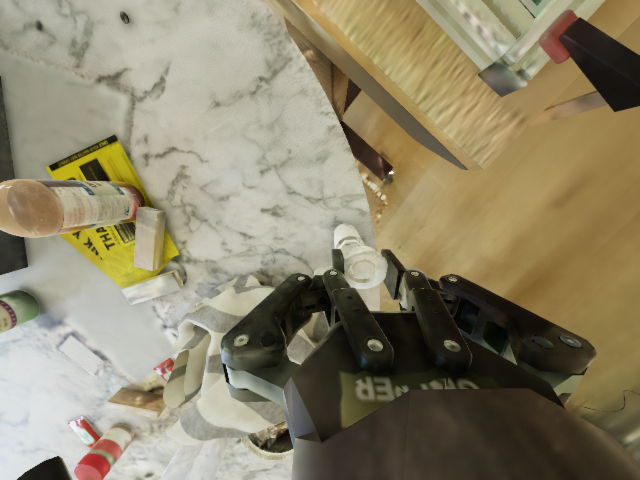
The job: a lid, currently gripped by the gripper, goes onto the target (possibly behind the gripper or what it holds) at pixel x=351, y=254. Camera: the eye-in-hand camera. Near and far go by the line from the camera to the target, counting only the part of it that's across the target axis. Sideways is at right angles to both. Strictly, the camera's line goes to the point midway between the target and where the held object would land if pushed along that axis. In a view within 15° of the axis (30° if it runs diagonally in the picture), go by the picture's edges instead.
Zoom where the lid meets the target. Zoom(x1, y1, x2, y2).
zoom(280, 220, 380, 320)
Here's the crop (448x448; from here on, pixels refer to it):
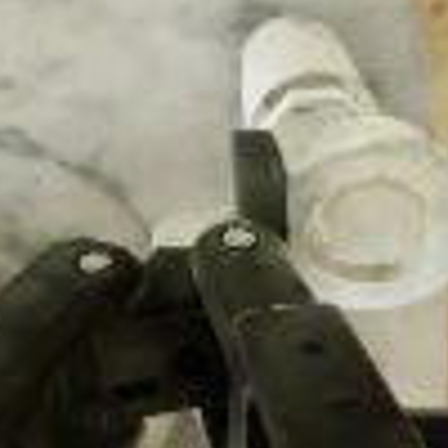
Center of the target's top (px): x=319, y=153
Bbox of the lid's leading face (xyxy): [280, 115, 447, 247]
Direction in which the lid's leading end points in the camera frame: [0.01, -0.54, 0.84]
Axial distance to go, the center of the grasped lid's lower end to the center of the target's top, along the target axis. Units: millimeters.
Can't tell exactly from this far: probably 10 to 29 mm. A closer look would help.
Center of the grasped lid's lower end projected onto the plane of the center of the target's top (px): x=348, y=146
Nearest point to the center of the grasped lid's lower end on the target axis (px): x=331, y=192
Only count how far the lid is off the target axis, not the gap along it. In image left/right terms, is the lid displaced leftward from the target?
No
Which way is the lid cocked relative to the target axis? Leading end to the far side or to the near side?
Near side
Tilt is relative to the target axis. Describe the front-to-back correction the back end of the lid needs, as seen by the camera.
Leaning toward the camera
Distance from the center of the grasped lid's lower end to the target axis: 5.6 mm
